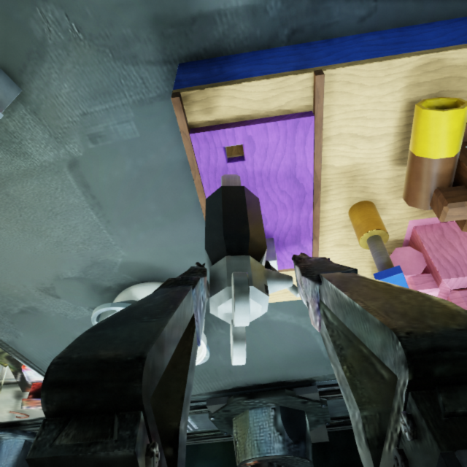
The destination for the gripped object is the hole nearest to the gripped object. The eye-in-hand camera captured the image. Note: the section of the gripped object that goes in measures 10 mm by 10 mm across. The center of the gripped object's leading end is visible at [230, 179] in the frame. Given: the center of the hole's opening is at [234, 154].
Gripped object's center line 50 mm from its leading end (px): [234, 243]
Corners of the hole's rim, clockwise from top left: [223, 147], [243, 144], [245, 160], [226, 163]
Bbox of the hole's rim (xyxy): [223, 144, 245, 163]
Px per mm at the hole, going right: 1.6
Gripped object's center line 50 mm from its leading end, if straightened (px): [232, 247]
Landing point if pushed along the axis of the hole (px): [229, 147]
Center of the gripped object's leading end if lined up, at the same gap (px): [236, 186]
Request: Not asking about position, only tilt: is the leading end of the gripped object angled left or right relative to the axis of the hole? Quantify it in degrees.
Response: Left, 1.4°
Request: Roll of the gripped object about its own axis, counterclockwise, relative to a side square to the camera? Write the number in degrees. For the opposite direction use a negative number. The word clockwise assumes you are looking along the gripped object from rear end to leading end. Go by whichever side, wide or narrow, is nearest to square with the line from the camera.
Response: -4.4
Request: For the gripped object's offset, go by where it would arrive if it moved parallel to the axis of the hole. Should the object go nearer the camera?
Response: No
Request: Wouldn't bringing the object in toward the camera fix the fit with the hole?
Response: No
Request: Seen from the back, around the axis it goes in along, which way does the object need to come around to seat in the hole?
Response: Counterclockwise
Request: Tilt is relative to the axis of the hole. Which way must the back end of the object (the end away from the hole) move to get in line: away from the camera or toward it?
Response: Away from the camera
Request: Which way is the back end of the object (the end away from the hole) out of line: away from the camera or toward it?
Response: Toward it
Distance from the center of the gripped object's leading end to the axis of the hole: 6 mm
